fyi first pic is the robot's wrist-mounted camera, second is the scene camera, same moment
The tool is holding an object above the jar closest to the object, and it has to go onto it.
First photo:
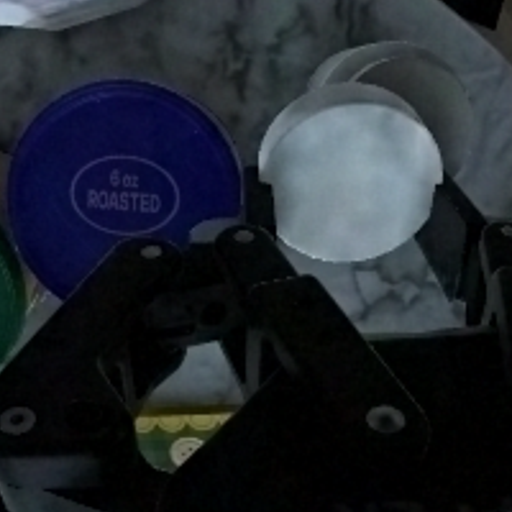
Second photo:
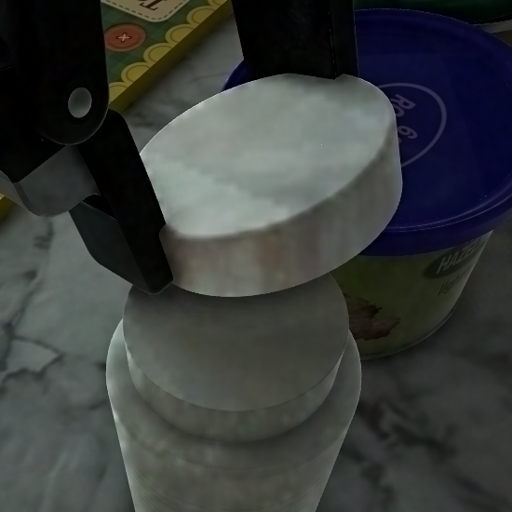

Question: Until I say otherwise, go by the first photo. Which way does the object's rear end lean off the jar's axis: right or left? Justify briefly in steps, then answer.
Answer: Leading end at [345, 163]
10 mm back along its center line: [351, 180]
If it were straight, that would be at [349, 169]
The difference has a component of 2.5 px right
At about 3.86 px/mm, that's 2.5 / 3.86 = 0.6 mm
Its rear end leans asin(0.6 / 10) = 3° that way, so its leading end points left
Final answer: Right
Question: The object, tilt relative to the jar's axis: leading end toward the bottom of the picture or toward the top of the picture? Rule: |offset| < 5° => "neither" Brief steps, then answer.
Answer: Leading end at [345, 163]
10 mm back along its center line: [351, 180]
If it were straight, that would be at [349, 169]
The difference has a component of 11.4 px toward the bottom of the picture
At about 3.85 px/mm, that's 11.4 / 3.85 = 3.0 mm
Its rear end leans asin(3.0 / 10) = 17° that way, so its leading end points toward the top of the picture
Final answer: Up
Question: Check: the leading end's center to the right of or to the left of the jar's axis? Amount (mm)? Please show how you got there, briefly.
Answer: Leading end at [345, 163], jar at [407, 128]
Gap along the axis ≈ 7.5 mm
Pushed straight on, it lands at [342, 159]
Its miss has a component of 64.0 px left
Scale that way ≈ 3.46 px/mm
Offset = 64.0 / 3.46 = 18.5 mm
Final answer: 18.5 mm left
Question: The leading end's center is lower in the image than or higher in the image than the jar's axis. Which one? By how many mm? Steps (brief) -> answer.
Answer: Leading end at [345, 163], jar at [407, 128]
Gap along the axis ≈ 7.5 mm
Pushed straight on, it lands at [342, 159]
Its miss has a component of 30.9 px toward the bottom of the picture
Scale that way ≈ 3.5 px/mm
Offset = 30.9 / 3.5 = 8.8 mm
Final answer: 8.8 mm lower
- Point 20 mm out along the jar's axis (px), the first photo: [423, 137]
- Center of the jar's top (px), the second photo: [231, 314]
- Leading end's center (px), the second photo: [264, 207]
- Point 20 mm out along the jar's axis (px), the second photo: [236, 243]
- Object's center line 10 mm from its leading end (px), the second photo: [253, 164]
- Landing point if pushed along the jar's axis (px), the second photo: [261, 234]
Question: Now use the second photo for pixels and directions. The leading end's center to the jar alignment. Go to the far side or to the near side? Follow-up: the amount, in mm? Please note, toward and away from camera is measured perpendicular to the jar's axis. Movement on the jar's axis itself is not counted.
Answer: 20.1 mm to the near side
